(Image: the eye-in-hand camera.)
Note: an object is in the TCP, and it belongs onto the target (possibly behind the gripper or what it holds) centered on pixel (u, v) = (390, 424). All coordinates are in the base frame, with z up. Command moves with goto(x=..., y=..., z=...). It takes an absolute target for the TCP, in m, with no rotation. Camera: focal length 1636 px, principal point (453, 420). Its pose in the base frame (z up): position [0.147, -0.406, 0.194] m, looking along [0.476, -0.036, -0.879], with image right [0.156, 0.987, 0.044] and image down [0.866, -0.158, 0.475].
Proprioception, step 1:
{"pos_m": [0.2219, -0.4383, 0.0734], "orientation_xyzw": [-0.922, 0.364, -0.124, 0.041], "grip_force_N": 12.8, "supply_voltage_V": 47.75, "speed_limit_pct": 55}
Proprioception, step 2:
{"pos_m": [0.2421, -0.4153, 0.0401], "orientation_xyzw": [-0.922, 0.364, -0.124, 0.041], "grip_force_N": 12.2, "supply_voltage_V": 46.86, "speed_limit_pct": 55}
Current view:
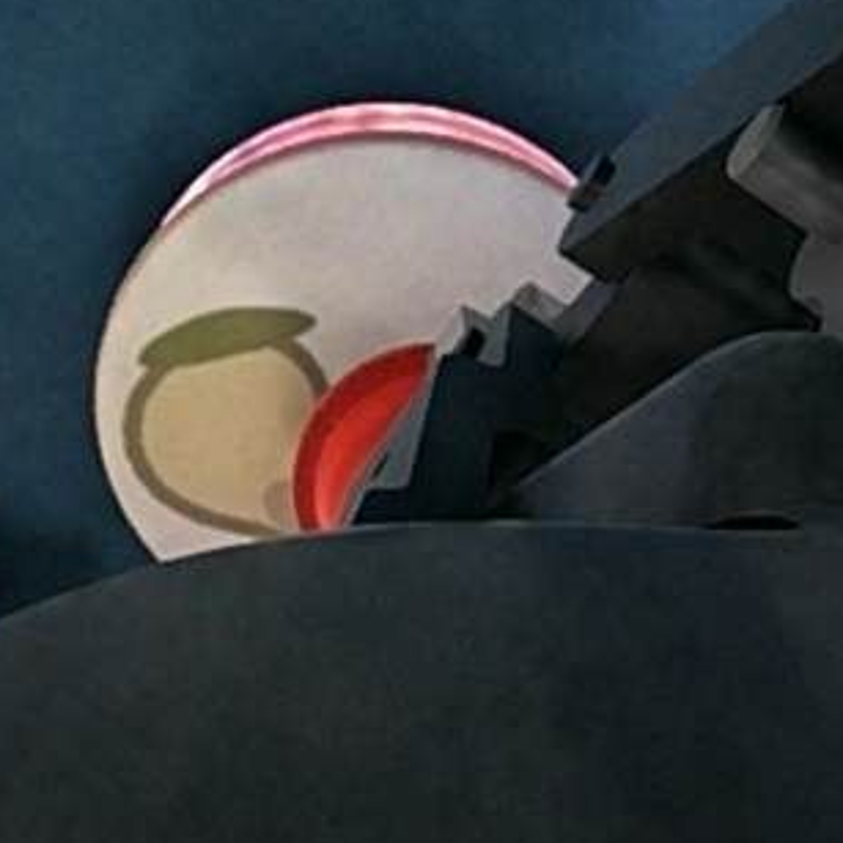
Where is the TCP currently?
[0.2421, -0.4153, 0.0401]
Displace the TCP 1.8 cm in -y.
goto(x=0.2421, y=-0.4333, z=0.0401)
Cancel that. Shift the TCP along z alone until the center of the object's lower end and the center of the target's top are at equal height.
goto(x=0.2421, y=-0.4153, z=0.0332)
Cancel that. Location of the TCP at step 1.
[0.2219, -0.4383, 0.0734]
